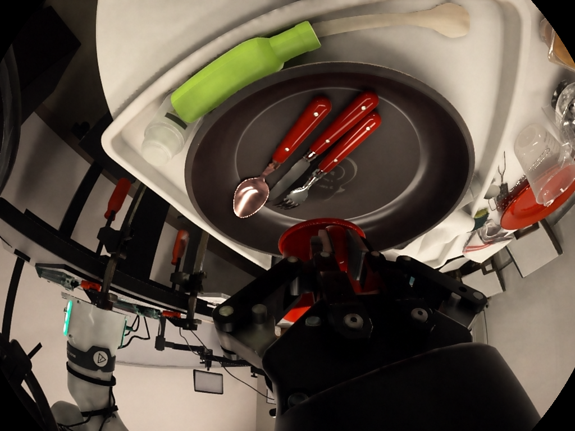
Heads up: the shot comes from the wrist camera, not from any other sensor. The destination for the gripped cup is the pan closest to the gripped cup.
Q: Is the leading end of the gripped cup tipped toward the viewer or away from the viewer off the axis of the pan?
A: away

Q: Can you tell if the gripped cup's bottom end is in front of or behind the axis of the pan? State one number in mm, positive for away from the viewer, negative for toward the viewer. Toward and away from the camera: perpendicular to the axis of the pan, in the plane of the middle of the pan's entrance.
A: 13.8

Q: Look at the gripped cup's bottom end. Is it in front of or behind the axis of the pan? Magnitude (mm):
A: 13.8 mm behind

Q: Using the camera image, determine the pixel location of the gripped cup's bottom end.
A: (322, 242)

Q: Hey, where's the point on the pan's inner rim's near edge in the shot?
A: (323, 72)

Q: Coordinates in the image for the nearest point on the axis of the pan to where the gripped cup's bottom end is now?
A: (336, 236)

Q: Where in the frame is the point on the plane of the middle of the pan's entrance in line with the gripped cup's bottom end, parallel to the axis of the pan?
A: (320, 217)
